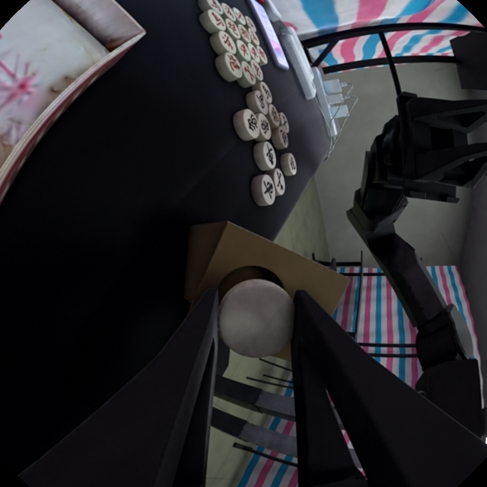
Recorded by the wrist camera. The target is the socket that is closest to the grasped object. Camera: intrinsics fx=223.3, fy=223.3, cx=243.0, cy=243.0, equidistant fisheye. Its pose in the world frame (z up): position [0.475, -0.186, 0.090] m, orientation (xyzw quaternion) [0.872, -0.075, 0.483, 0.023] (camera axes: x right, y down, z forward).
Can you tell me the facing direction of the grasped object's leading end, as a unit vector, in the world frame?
[0.82, -0.18, -0.54]
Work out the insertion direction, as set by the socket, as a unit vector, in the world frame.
[0.82, 0.00, -0.58]
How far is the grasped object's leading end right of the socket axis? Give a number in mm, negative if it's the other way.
0.3
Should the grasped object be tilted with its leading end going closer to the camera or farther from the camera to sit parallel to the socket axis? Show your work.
Leading end at [255, 314]
10 mm back along its center line: [257, 321]
If it were straight, that would be at [259, 326]
The difference has a component of 4.8 px closer to the camera
At about 2.68 px/mm, that's 4.8 / 2.68 = 1.8 mm
Its back end leans asin(1.8 / 10) = 10° that way, so its leading end points farther from the camera
Answer: closer
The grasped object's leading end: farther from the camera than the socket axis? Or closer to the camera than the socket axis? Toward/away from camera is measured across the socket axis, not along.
farther
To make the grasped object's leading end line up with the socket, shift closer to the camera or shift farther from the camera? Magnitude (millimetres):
closer, 4.0 mm
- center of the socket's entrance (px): [250, 300]
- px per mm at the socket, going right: 2.6
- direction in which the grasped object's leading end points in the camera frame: [-0.01, 0.07, 1.00]
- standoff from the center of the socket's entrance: 4.5 mm
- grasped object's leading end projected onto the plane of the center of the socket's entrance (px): [254, 309]
